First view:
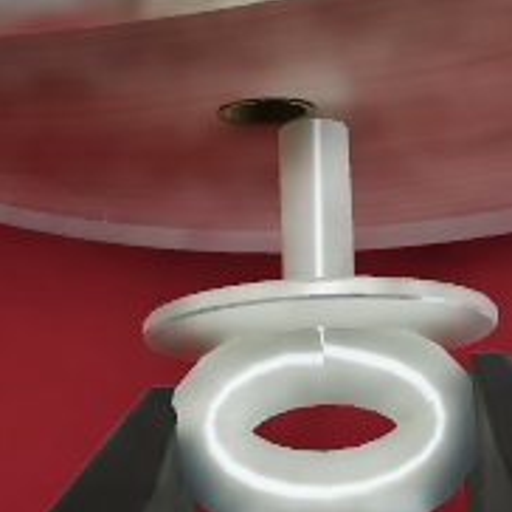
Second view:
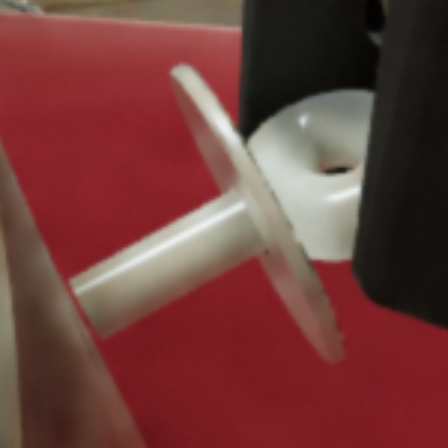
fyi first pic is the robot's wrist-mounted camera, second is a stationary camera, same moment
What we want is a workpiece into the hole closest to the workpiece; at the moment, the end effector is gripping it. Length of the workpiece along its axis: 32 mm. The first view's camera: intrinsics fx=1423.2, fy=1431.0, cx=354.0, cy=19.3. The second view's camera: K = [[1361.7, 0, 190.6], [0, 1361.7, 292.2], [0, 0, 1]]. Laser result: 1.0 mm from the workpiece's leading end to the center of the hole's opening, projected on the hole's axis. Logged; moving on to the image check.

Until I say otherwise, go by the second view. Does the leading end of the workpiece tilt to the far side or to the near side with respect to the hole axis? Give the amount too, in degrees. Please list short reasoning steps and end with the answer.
If it were straight, the workpiece would be seen about 90° from end-on
It's seen about 87° from end-on
Its tail end leans 90 - 87 = 3° to the near side, so its leading end points to the far side
Final answer: far side, 3°
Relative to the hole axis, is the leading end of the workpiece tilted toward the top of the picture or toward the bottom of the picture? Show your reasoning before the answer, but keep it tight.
Leading end at [85, 310]
20 mm back along its center line: [300, 191]
If it were straight, that would be at [307, 209]
The difference has a component of 19.1 px toward the top of the picture
At about 12.22 px/mm, that's 19.1 / 12.22 = 1.6 mm
Its tail end leans asin(1.6 / 20) = 5° that way, so its leading end points toward the bottom of the picture
Final answer: down
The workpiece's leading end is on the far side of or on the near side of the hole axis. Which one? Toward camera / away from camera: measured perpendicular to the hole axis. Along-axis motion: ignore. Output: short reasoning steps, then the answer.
The second view: leading end at [85, 310], hole at [73, 313]
The first view: leading end at [313, 130], hole at [266, 114]
Let g be the gap along the axis, d the offset away from the second view's camera, and s the offset downward in the second view
s ≈ 0.2 mm
In the second view it looks 1.0 mm out along the axis: 1.0 g + 0.02 d = 1.0
In the first view it looks 3.7 mm across the axis (right is positive): 0.9 d - 0.43 s = 3.7
Solving: g = 0.9 mm, d = 4.2 mm
Final answer: far side
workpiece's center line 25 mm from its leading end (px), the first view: [325, 449]
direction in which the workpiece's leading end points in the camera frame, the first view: [-0.05, -0.92, 0.40]
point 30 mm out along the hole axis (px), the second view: [417, 156]
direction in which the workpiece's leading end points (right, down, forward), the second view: [-0.87, 0.48, -0.02]
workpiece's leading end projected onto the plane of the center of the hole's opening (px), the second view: [74, 315]
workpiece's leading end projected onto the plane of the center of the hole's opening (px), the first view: [312, 118]
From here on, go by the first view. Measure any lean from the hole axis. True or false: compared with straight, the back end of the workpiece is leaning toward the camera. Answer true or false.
true
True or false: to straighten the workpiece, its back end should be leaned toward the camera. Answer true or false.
false
